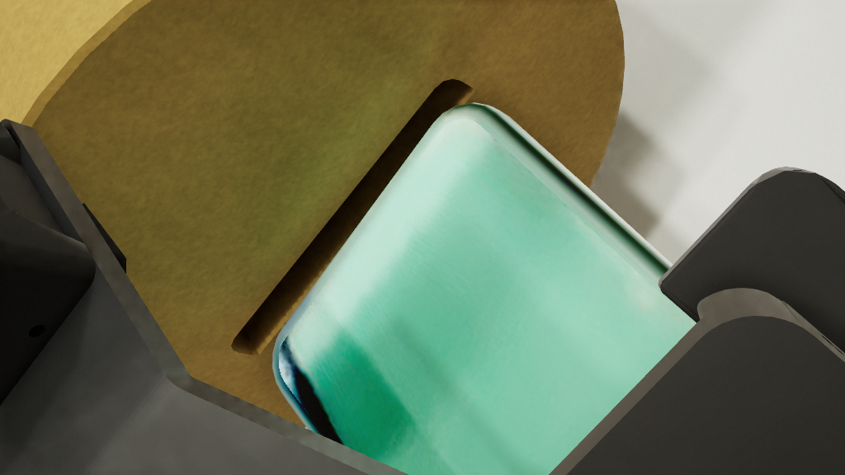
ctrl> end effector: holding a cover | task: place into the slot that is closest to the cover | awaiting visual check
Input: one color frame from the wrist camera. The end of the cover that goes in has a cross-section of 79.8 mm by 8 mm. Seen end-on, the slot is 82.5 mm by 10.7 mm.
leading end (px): (360, 229)
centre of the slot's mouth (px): (345, 225)
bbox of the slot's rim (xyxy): [234, 79, 472, 354]
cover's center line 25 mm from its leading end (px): (428, 307)
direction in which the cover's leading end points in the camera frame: [-0.60, -0.64, 0.48]
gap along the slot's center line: 4.7 mm
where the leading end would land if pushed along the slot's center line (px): (350, 216)

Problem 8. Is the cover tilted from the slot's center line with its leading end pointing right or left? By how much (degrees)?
5° left

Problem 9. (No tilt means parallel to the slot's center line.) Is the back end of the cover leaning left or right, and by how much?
Right, 5°

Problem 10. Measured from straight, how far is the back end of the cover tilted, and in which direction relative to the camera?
5°, away from the camera

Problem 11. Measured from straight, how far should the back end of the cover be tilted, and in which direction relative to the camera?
5°, toward the camera

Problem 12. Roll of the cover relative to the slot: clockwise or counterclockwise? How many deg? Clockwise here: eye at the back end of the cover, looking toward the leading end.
1° counterclockwise

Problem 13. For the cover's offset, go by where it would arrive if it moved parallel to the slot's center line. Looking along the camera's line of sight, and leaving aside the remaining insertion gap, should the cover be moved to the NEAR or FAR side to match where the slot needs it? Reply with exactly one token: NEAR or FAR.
FAR

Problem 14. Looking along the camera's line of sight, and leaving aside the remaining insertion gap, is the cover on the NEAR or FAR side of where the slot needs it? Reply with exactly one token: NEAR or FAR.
NEAR
